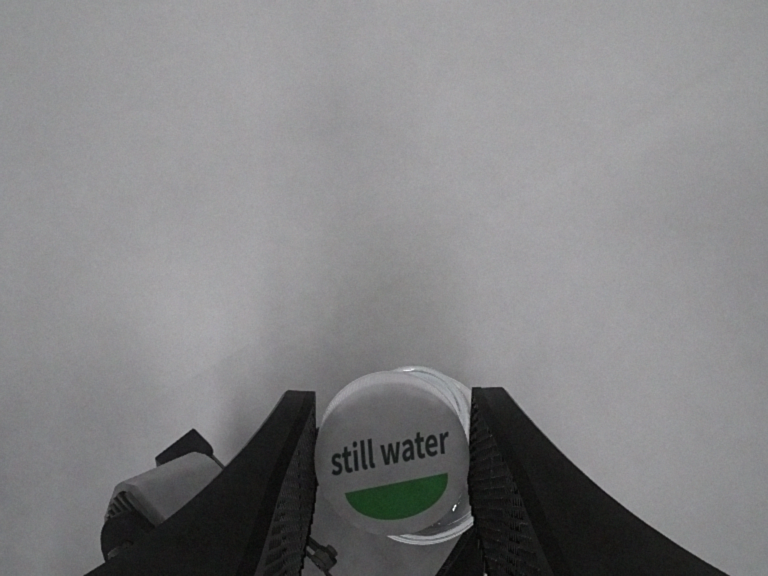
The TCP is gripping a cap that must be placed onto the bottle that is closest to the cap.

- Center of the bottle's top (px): (413, 414)
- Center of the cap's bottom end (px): (390, 442)
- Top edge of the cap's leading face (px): (391, 370)
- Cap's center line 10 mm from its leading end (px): (392, 457)
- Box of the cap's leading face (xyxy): [318, 370, 463, 513]
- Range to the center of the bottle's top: 14.7 cm
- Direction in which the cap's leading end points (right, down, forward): [-0.02, -0.04, 1.00]

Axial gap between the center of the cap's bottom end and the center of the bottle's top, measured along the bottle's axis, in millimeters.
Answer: Can't tell exactly from nearly end-on: probably 6 to 22 mm. A side view would settle it.
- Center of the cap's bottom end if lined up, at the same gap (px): (411, 401)
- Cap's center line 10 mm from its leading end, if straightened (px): (387, 435)
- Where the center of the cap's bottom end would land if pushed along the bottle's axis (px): (394, 451)

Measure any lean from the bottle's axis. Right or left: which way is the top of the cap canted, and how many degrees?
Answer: Right, 5 degrees

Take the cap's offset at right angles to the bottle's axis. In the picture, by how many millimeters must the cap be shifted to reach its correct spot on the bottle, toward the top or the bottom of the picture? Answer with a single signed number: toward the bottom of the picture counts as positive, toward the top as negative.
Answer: -8.8 mm

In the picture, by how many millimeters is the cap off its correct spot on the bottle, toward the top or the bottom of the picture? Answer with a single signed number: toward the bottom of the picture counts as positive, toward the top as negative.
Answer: +8.8 mm

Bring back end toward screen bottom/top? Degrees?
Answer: Toward screen top, 26°

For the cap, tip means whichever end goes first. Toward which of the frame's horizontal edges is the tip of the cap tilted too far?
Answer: Toward the top edge
